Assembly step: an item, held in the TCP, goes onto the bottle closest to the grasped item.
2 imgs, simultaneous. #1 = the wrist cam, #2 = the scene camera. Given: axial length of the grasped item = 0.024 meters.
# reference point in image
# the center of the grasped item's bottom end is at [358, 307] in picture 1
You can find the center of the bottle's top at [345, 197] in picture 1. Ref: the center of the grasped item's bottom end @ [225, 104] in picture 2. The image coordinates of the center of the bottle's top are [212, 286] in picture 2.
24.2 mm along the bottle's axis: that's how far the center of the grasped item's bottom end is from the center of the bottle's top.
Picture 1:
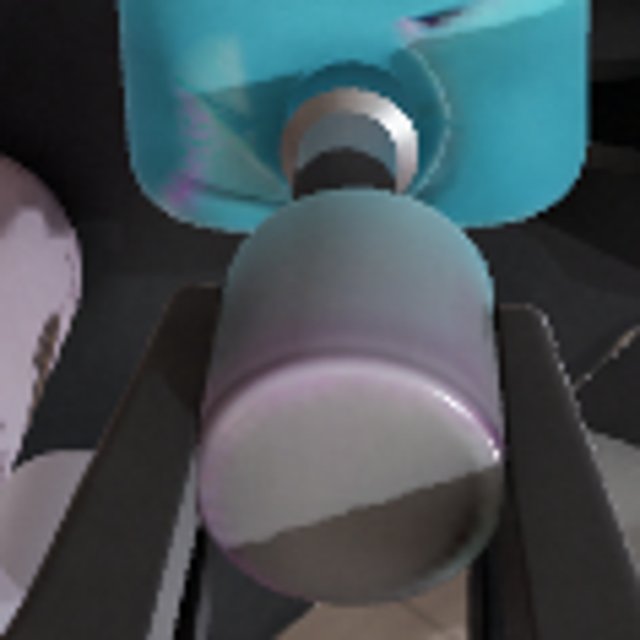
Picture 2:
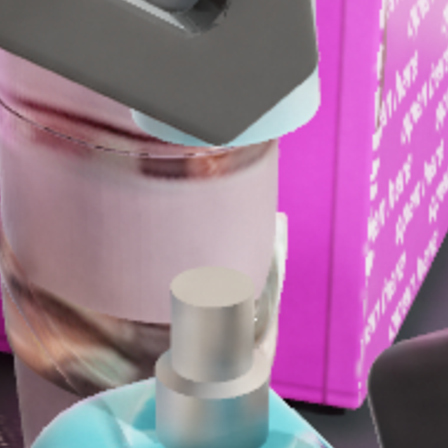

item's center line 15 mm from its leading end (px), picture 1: [352, 415]
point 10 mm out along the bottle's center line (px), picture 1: [342, 241]
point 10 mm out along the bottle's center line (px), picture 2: [212, 211]
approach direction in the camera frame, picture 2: [0.01, 0.85, 0.53]
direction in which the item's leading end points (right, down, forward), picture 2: [0.07, 0.84, 0.54]
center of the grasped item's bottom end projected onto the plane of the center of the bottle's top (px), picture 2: [224, 291]
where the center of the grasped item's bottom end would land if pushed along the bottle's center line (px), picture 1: [363, 190]
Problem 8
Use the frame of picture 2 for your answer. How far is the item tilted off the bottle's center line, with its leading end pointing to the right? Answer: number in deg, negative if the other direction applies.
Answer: 3.7
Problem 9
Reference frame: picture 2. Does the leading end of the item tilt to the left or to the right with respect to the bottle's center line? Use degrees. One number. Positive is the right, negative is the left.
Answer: 3.7
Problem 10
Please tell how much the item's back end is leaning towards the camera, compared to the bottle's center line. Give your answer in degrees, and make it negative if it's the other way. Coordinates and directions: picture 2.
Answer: 1.0
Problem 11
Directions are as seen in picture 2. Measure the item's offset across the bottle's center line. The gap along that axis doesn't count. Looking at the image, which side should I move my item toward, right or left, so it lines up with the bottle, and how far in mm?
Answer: Left, 1 mm
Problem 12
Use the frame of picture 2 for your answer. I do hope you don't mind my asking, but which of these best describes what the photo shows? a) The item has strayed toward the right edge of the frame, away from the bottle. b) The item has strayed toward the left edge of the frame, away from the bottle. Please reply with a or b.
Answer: a
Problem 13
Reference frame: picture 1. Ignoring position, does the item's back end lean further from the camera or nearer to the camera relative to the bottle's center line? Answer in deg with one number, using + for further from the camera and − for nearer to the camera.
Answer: 3.7
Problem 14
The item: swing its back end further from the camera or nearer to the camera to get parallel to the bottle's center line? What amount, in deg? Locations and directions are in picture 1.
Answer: 3.7° nearer
